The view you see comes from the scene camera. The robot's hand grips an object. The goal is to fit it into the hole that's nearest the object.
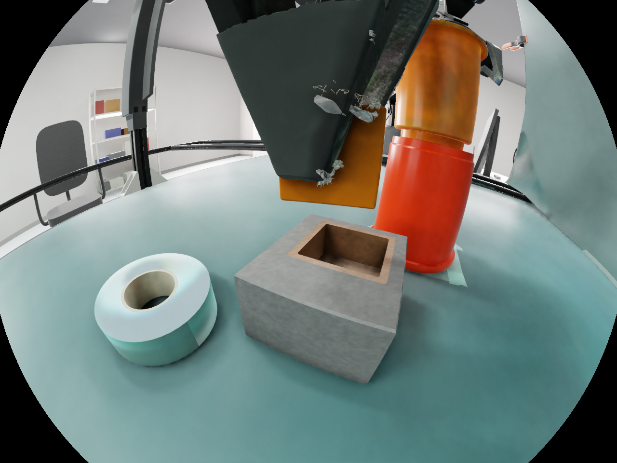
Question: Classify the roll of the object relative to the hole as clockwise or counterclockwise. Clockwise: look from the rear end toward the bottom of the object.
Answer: Counterclockwise

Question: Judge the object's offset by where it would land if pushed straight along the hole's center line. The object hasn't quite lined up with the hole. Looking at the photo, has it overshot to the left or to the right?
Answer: It has overshot to the left.

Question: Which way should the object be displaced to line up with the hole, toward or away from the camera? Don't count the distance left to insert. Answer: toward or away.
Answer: away

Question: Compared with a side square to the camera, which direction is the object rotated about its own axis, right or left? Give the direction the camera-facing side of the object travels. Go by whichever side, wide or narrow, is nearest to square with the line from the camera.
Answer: Left

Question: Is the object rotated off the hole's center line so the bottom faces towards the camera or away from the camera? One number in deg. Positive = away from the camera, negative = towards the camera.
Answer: +6

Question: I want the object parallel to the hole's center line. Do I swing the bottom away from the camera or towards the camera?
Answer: Towards

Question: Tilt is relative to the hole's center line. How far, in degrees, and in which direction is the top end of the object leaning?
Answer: 2° to the left

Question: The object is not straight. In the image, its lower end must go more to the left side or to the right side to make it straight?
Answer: left

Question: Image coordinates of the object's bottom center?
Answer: (332, 188)

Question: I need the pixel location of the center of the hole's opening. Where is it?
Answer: (348, 245)

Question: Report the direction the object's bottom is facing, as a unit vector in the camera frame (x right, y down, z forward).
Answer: [0.00, 0.85, 0.53]

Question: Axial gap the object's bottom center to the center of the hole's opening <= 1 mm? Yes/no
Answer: No

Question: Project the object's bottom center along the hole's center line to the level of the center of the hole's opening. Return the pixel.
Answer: (325, 251)
